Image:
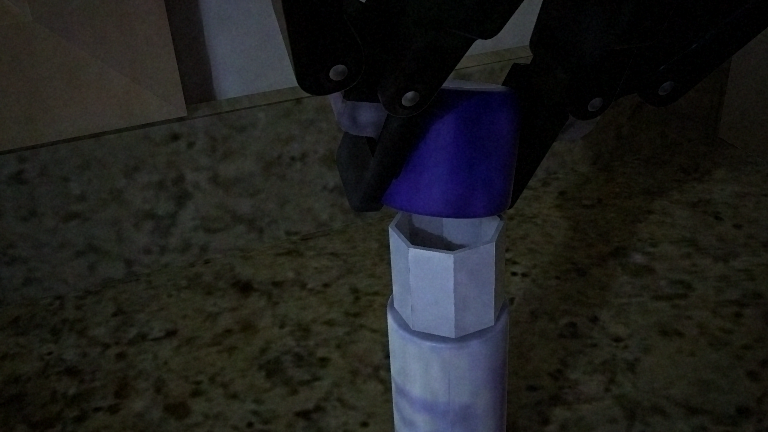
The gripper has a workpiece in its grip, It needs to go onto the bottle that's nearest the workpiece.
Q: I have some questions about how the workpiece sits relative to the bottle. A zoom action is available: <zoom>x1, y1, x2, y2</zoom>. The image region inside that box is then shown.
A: <zoom>270, 0, 560, 290</zoom>
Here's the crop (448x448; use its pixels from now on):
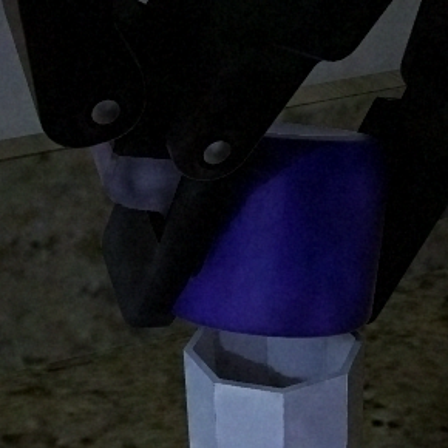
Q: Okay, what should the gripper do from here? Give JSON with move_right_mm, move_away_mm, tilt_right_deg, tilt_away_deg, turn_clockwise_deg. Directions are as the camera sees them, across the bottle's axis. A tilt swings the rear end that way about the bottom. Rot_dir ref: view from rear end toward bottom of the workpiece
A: {"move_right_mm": 1.5, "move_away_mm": 0.6, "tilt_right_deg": -6, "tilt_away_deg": -17, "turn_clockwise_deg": 0}
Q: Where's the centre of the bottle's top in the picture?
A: (273, 343)
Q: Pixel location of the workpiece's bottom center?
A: (263, 313)
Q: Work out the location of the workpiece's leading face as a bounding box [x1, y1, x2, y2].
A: [159, 290, 369, 340]
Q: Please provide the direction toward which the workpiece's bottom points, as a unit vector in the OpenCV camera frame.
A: [-0.07, 0.97, 0.24]
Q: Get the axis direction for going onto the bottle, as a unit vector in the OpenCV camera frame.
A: [0.06, 0.86, 0.51]
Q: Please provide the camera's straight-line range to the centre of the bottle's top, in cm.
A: 21.1 cm
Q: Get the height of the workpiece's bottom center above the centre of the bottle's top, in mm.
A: 6 mm
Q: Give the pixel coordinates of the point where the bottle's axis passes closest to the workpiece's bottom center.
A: (272, 311)
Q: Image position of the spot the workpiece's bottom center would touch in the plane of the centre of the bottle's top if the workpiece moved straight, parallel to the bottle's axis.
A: (264, 345)
